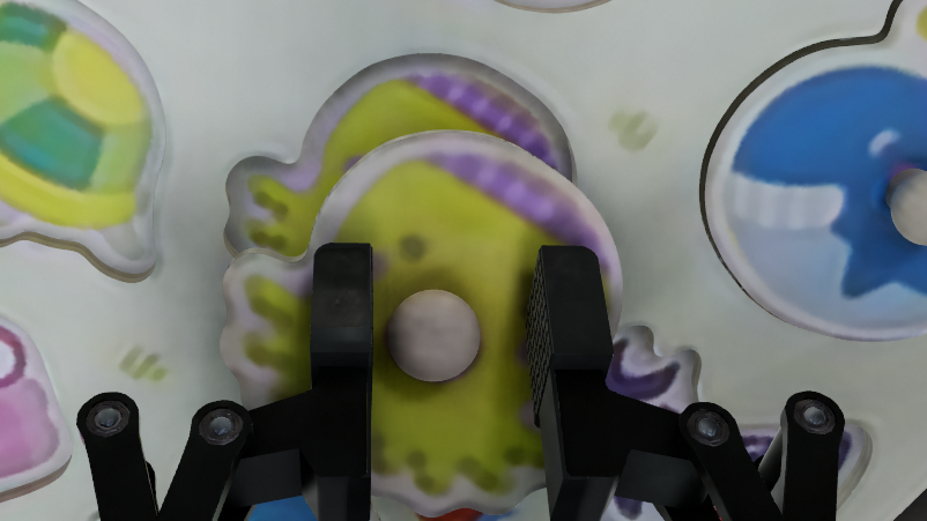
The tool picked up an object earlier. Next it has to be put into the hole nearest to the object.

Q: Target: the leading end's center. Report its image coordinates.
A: (426, 332)
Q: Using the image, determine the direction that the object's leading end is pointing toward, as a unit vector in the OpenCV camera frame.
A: [-0.05, -0.20, 0.98]
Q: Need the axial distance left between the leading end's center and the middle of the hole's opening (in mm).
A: 29
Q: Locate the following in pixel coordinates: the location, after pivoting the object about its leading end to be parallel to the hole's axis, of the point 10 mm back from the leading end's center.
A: (434, 368)
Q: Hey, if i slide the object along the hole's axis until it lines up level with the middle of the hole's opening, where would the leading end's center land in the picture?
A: (407, 248)
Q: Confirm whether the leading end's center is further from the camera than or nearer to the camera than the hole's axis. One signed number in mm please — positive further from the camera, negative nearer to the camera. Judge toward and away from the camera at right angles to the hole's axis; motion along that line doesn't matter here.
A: +3
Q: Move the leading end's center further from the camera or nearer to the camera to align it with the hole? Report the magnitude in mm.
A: 3 mm nearer
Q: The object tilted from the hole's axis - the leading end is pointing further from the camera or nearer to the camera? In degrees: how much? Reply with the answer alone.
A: 14° further
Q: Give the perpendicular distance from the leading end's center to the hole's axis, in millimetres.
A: 4
